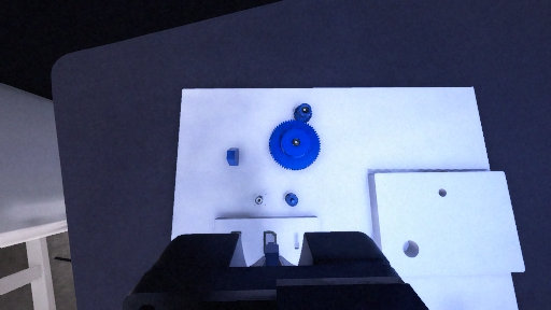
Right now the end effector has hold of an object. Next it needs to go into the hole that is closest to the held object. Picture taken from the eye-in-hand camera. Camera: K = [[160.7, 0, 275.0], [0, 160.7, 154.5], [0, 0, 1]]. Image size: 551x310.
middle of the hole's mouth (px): (270, 242)
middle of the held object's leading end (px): (272, 251)
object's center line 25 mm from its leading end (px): (272, 265)
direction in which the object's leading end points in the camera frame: [-0.02, 0.13, 0.99]
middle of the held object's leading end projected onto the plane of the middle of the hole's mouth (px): (272, 243)

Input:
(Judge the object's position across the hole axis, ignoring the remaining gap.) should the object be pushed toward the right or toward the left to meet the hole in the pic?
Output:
toward the left

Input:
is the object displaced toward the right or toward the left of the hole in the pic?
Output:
toward the right

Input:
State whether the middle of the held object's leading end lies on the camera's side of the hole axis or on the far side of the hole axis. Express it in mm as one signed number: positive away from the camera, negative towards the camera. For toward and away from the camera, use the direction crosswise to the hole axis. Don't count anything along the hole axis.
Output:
1.5
